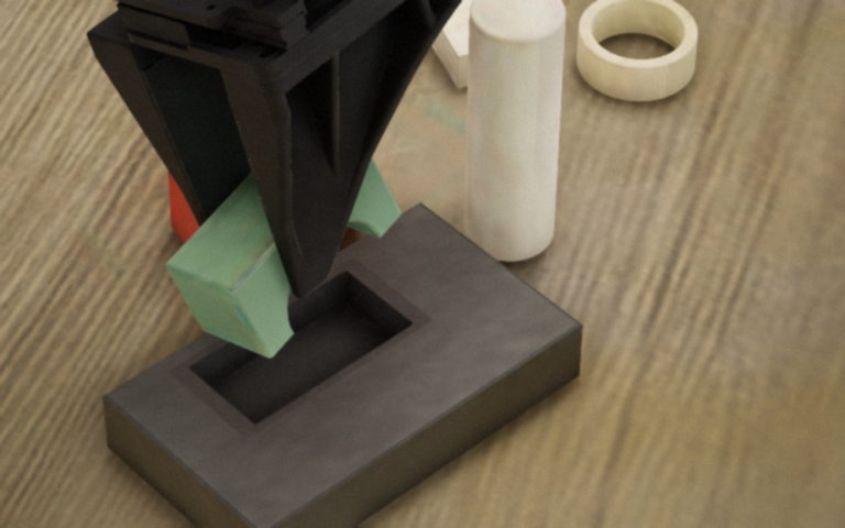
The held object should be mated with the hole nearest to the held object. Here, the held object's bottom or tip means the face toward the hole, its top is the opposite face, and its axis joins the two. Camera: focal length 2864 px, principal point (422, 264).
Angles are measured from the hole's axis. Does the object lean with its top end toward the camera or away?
away
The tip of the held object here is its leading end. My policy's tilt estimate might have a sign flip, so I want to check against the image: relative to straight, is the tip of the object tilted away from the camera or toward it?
The tip is tilted toward the camera.
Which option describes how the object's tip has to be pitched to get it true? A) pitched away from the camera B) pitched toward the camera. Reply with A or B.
A
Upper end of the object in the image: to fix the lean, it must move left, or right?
right
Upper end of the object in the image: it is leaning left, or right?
left
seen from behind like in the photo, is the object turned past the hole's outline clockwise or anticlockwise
anticlockwise
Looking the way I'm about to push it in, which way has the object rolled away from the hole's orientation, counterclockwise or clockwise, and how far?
Counterclockwise, 7°.
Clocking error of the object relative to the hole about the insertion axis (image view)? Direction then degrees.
CCW 7 deg
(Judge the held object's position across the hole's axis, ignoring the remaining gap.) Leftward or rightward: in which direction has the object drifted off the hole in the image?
Rightward
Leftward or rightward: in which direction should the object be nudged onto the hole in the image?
Leftward
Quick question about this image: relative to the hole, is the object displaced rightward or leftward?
It's displaced rightward.
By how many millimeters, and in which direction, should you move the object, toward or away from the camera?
1.1 mm toward the camera
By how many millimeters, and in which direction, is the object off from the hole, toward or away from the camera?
1.1 mm away from the camera
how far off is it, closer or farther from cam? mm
farther, 1.1 mm
